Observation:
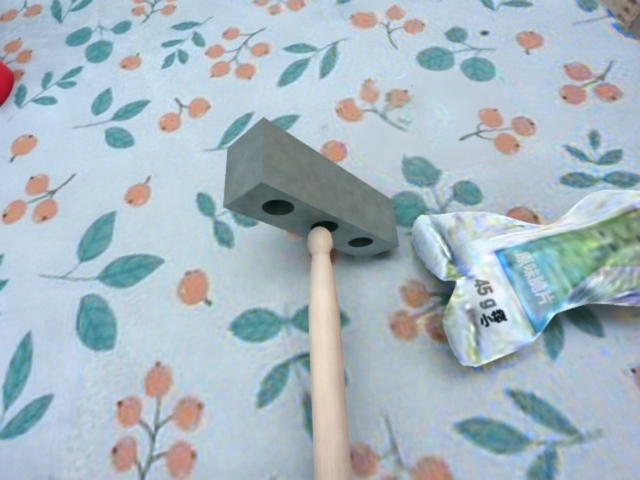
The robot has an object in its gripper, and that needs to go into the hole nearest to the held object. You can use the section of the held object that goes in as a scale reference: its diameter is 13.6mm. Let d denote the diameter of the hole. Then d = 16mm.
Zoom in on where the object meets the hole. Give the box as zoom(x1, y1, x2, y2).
zoom(210, 200, 370, 360)
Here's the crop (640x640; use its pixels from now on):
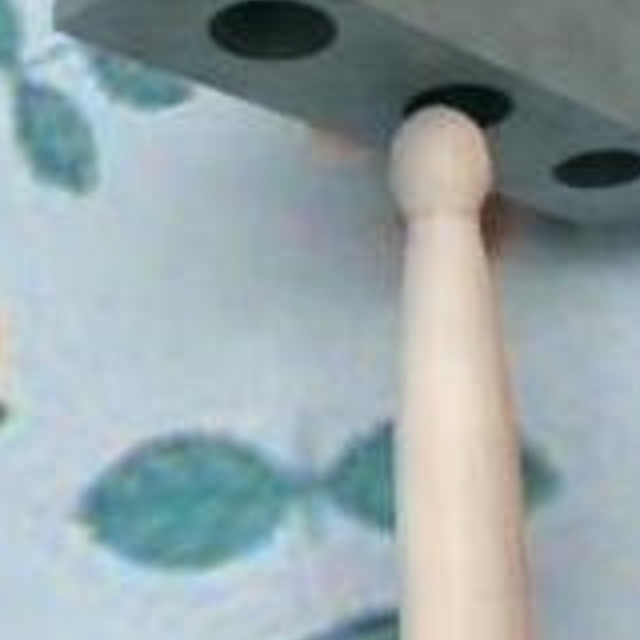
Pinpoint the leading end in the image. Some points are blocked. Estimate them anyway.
[436, 109]
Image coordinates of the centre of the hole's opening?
[458, 109]
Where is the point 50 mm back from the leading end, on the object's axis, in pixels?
[458, 483]
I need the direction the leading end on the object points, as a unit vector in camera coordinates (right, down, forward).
[-0.05, -0.95, 0.30]
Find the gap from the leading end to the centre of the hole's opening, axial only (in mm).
3 mm
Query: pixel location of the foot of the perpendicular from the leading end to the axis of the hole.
[459, 126]
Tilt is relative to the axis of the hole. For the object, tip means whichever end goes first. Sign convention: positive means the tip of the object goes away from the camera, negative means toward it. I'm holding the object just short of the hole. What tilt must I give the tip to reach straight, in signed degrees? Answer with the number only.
6
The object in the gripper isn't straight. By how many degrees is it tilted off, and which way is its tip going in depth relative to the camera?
6°, tip toward the camera
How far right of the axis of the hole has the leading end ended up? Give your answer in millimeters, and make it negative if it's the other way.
-3
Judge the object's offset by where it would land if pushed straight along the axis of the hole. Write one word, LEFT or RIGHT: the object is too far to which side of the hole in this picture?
LEFT
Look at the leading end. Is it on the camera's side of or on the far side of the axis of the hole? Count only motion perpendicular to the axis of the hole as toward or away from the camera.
Camera's side
